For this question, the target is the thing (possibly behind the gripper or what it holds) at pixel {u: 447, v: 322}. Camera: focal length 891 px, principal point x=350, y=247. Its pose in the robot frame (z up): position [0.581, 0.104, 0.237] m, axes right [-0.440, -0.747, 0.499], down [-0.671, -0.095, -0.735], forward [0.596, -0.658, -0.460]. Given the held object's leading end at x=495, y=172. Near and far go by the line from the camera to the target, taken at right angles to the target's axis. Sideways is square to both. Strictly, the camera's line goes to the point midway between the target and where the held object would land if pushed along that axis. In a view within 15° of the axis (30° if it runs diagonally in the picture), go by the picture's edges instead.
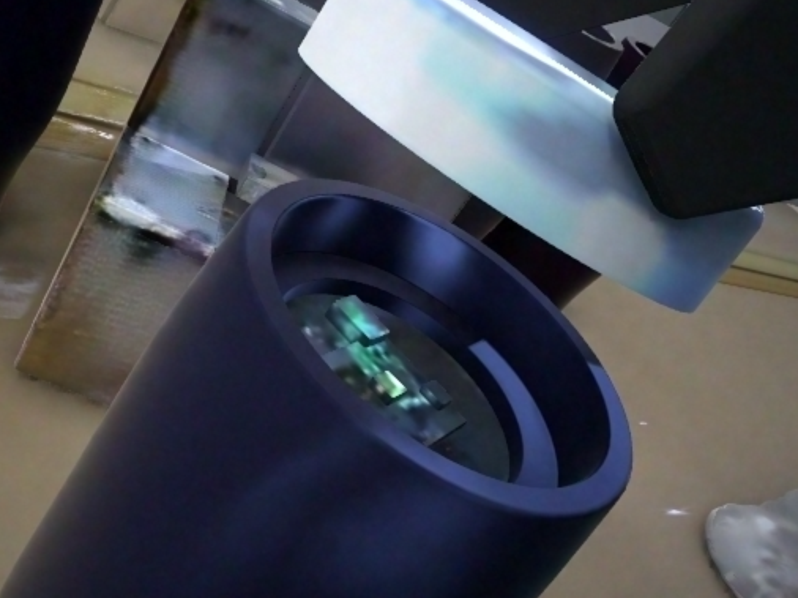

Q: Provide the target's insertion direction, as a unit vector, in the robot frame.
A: [0.00, 0.00, -1.00]
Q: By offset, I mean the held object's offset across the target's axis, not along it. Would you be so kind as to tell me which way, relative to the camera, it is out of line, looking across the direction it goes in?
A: Toward the camera
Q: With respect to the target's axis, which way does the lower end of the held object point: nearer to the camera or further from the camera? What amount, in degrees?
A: 12.4° nearer
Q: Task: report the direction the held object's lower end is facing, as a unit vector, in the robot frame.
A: [-0.16, 0.15, -0.98]
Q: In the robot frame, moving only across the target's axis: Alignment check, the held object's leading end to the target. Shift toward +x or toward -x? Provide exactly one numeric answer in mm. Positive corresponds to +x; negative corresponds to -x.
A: 2
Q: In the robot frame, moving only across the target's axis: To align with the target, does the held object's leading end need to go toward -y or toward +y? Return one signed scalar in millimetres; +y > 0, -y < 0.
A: -15
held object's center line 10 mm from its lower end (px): x=539, y=106
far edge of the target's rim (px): x=490, y=259
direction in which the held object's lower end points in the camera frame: [-0.53, 0.81, 0.26]
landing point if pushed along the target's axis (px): x=381, y=325
